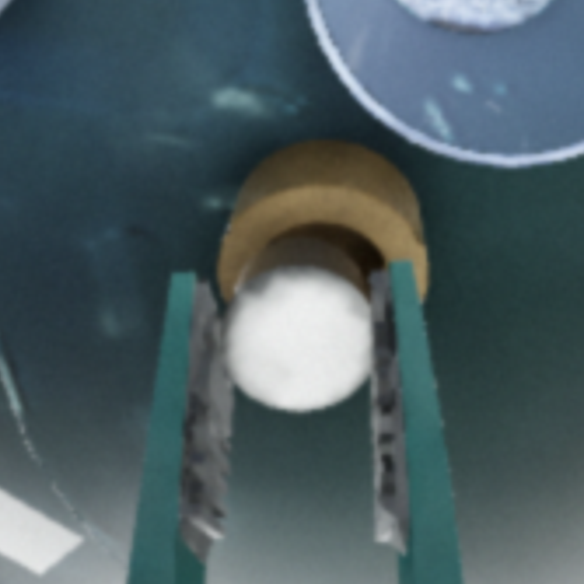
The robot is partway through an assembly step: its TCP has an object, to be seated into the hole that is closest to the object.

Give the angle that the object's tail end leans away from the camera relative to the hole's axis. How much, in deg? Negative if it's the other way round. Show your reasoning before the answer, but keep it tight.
If it were straight, the object would be seen about 36° from end-on
It's seen about 24° from end-on
Its tail end leans 36 - 24 = 12° towards the camera, so its leading end points away from the camera
Answer: -12

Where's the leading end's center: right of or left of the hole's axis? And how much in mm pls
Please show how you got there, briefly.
Leading end at (301, 297), hole at (321, 280)
Gap along the axis ≈ 4.5 mm
Pushed straight in, it lands at (302, 285)
Its miss has a component of 18.5 px left
Scale that way ≈ 4.55 px/mm
Offset = 18.5 / 4.55 = 4.1 mm
Answer: left, 4.1 mm

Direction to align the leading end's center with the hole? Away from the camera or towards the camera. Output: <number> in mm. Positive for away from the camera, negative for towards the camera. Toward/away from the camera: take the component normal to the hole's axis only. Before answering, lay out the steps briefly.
Leading end at (301, 297), hole at (321, 280)
Gap along the axis ≈ 4.5 mm
Pushed straight in, it lands at (302, 285)
Its miss has a component of 6.5 px away from the camera
Scale that way ≈ 3.74 px/mm
Offset = 6.5 / 3.74 = 1.7 mm
Answer: -1.7

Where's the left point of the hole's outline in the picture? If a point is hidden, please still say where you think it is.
(254, 273)

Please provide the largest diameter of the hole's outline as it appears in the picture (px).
135 px

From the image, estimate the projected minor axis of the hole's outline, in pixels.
111 px

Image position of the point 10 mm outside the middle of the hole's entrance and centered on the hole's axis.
(319, 308)

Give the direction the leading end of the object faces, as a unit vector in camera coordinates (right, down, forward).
[0.12, -0.31, 0.94]

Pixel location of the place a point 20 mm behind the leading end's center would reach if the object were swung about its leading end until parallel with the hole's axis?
(292, 358)

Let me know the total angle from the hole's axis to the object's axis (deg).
12°
